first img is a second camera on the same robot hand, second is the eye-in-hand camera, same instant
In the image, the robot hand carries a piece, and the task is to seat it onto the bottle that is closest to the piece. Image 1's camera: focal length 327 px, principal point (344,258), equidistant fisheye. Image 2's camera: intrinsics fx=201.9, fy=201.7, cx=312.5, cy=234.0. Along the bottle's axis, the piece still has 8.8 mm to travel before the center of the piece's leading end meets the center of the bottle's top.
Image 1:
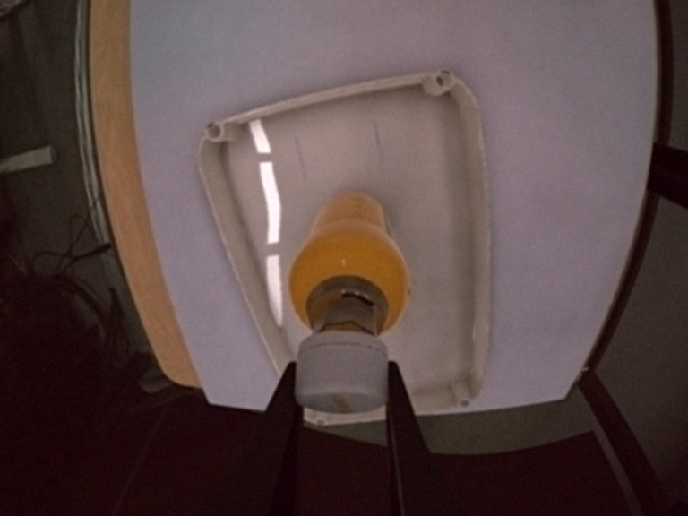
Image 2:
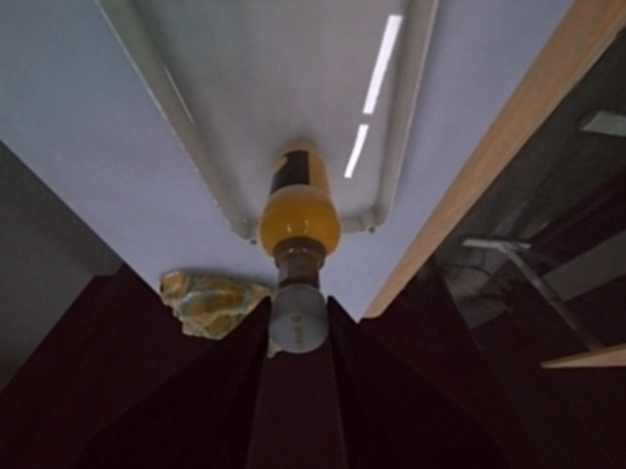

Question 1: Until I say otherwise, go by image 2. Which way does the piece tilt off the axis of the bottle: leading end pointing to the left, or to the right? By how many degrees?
0 degrees
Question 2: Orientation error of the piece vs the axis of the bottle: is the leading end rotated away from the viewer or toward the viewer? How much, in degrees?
23 degrees away
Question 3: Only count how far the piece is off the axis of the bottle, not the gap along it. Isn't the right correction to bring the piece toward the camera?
Yes
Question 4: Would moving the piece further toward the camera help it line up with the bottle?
Yes
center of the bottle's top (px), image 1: (344,347)
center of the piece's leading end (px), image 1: (342,351)
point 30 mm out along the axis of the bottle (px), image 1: (340,409)
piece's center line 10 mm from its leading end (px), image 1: (342,378)
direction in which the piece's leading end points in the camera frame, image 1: [0.02, -0.75, 0.66]
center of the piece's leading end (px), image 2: (299,305)
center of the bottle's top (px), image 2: (299,286)
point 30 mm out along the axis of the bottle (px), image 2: (298,342)
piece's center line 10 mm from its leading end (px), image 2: (299,318)
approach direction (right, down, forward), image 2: [-0.03, -0.73, 0.68]
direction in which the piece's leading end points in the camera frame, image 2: [-0.05, -0.41, 0.91]
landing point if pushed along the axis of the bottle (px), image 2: (299,291)
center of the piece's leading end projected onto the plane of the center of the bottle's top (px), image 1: (343,335)
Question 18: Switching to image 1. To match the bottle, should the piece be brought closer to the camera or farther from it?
Farther
